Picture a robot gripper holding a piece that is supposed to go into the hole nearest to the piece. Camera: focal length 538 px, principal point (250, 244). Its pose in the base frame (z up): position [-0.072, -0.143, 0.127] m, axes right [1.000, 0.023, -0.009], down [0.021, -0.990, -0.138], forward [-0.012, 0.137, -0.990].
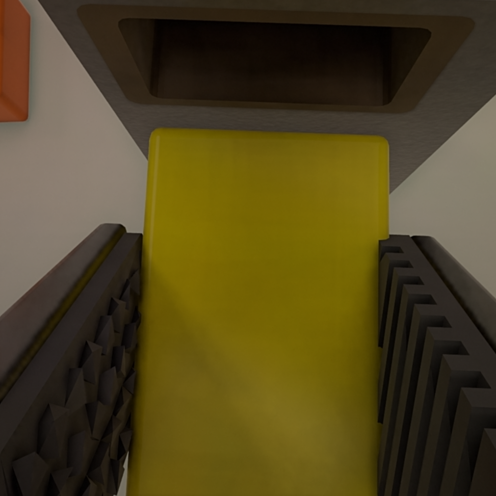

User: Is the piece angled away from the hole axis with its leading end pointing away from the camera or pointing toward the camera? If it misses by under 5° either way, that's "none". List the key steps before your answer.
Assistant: If it were straight, the piece would be seen about 72° from end-on
It's seen about 72° from end-on
Its rear end leans 72 - 72 = 0°
=> none
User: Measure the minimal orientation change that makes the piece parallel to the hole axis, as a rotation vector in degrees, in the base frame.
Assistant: [1, 0, 0]
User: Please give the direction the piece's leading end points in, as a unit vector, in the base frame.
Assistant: [0.01, 1.00, -0.01]
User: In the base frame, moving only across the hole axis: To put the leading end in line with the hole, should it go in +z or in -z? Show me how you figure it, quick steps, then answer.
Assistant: Move right ≈ 0.1 mm, along [1.00, -0.02, 0.01]
Move away from the camera ≈ -9.8 mm, along [0.01, 0.00, -1.00]
z: 0.1 × 0.01 + -9.8 × -1.0 = 9.8 mm
=> +z
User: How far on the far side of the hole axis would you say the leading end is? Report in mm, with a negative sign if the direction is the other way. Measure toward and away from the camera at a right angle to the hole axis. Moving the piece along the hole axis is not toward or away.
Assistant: 9.8
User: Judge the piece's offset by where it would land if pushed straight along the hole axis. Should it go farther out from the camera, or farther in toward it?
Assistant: Farther in toward the camera, 9.8 mm.
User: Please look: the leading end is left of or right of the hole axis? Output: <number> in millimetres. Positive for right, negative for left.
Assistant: -0.1
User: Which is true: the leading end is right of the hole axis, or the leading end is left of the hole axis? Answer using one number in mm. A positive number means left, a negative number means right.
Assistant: 0.1
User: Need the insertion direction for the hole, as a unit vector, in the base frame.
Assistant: [0.02, 1.00, 0.00]
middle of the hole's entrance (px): (271, 68)
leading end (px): (267, 150)
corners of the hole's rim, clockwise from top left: (113, 17), (436, 28), (388, 106), (151, 98)
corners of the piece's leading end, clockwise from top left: (148, 123), (392, 132), (362, 171), (168, 164)
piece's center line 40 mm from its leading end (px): (257, 464)
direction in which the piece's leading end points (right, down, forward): [0.04, -0.99, 0.15]
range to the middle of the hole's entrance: 6.6 cm
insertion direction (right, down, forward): [0.04, -0.99, 0.14]
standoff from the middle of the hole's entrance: 6.7 mm
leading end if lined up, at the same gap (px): (269, 123)
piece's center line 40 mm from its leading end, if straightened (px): (255, 463)
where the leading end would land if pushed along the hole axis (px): (269, 102)
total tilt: 1°
